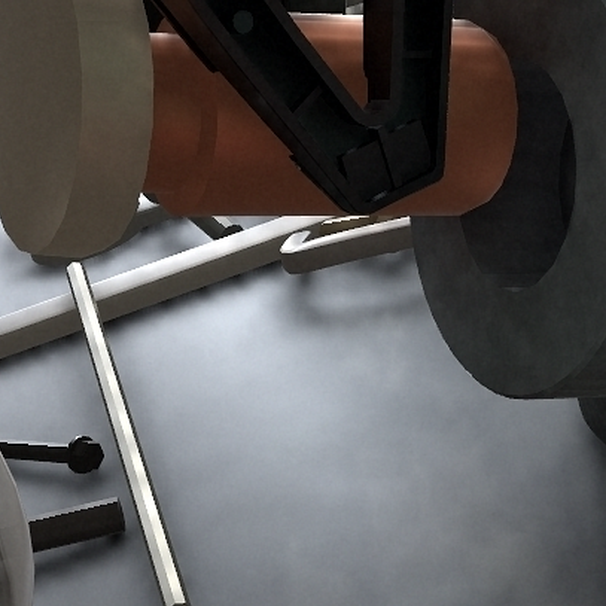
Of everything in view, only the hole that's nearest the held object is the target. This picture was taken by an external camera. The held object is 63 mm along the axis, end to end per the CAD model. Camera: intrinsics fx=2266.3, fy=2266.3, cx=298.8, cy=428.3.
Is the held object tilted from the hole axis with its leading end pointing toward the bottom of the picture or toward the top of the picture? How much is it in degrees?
0 degrees

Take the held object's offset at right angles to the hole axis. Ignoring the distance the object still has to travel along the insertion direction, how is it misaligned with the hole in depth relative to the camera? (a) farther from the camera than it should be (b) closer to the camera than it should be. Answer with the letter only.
a

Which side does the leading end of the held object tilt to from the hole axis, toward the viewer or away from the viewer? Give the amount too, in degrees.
0 degrees

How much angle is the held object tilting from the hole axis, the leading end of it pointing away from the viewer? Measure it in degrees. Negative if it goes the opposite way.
0
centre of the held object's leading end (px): (471, 118)
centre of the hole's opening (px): (513, 173)
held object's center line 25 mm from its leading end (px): (303, 115)
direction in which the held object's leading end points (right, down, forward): [0.91, -0.04, 0.42]
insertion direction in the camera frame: [0.90, -0.04, 0.43]
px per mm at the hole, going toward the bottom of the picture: 7.7
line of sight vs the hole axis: 59 degrees
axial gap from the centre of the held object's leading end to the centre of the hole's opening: 0.11 cm
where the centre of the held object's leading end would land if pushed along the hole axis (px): (478, 118)
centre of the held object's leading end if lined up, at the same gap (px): (506, 173)
